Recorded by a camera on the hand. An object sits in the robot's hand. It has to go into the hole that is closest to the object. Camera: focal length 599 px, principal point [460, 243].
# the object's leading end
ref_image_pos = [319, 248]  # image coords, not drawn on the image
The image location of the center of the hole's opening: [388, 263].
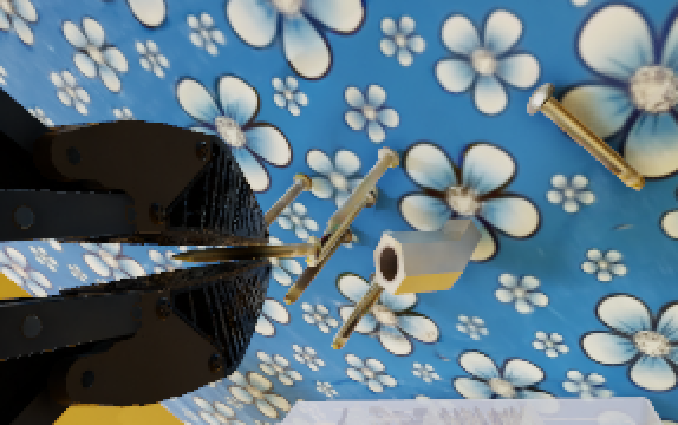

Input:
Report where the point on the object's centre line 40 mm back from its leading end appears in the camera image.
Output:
[198, 255]
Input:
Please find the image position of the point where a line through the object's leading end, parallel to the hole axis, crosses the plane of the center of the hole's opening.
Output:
[385, 245]
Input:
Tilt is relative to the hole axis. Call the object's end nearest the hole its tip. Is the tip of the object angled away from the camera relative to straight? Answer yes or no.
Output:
no
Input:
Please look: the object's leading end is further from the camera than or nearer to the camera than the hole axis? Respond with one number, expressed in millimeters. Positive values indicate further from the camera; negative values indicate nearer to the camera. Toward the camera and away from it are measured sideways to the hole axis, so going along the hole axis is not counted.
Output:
1.6
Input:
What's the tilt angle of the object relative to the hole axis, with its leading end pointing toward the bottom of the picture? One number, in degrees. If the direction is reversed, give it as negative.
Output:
-1
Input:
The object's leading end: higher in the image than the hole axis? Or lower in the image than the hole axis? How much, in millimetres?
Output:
higher, 7.1 mm
